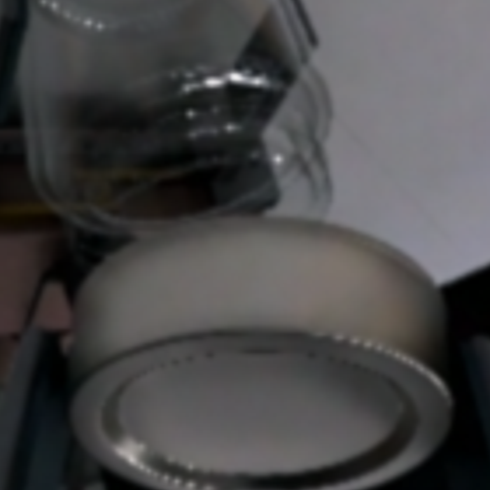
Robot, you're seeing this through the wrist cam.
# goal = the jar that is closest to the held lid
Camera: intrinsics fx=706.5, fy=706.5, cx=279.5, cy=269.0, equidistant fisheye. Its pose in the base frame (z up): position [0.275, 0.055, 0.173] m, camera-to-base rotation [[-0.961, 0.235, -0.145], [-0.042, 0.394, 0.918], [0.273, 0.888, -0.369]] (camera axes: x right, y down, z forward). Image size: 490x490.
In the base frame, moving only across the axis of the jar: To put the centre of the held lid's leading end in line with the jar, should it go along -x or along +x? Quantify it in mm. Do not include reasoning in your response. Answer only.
+x, 4 mm
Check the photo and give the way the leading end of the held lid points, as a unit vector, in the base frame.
[-0.26, 0.27, -0.93]
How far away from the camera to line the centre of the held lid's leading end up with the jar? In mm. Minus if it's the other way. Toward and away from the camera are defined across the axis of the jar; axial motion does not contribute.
11
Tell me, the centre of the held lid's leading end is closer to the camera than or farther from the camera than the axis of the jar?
Closer
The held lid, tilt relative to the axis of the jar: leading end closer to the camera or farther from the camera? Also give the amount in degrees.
Farther, 17.6°
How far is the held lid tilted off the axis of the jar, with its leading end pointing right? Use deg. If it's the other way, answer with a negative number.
13.5
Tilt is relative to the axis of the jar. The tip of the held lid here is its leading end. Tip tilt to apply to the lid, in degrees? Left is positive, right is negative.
+13.5°
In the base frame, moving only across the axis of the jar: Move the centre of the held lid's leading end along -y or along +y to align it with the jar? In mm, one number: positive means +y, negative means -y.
12
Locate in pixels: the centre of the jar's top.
(205, 232)
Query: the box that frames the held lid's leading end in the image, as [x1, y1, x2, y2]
[72, 213, 447, 426]
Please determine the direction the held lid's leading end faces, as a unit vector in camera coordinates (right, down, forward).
[-0.02, -0.78, 0.63]
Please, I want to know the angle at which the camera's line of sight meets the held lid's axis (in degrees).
56.8°
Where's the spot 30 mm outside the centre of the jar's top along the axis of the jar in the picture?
(239, 356)
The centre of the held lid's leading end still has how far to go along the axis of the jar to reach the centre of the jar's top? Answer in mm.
32 mm
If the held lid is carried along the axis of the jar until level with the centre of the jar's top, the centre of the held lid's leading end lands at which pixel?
(220, 204)
